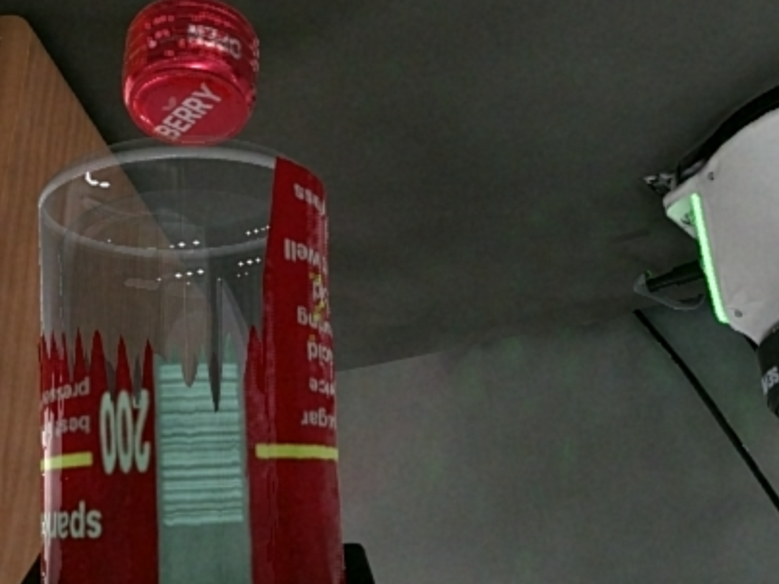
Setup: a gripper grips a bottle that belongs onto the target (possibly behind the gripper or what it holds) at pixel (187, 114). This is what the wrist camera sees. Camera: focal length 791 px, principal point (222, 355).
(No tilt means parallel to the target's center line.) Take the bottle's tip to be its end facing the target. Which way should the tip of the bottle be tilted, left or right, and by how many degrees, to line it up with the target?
Right, 6 degrees
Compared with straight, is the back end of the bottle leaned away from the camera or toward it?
Away from the camera
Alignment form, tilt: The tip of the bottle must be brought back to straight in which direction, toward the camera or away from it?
The tip must be brought back 9° away from the camera.
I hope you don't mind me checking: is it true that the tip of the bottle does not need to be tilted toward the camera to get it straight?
Yes
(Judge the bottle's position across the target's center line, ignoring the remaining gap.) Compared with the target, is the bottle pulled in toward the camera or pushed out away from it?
Pulled in
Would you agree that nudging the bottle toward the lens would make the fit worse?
Yes
